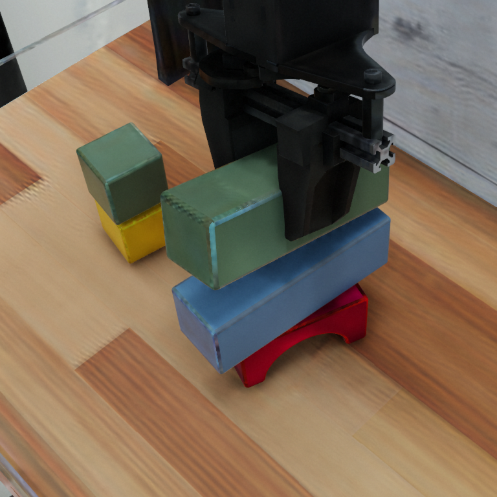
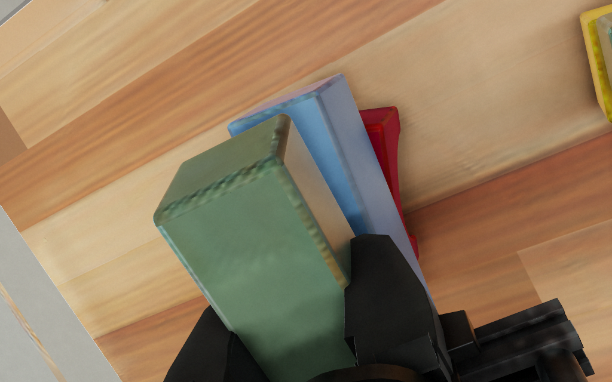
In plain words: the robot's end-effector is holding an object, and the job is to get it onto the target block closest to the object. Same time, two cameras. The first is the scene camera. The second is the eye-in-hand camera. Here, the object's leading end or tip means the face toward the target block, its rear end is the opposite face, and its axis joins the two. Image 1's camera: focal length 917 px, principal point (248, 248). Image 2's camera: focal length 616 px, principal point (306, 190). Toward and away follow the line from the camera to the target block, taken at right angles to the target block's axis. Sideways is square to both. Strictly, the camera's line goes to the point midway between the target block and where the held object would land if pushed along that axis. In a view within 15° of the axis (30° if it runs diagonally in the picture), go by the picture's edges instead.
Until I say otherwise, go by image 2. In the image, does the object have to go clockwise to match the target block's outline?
Yes.
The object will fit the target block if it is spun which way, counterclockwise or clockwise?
clockwise
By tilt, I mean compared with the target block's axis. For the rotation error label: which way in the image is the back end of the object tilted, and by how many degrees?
Right, 16.0°
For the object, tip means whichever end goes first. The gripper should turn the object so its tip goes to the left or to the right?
So the tip goes to the right.
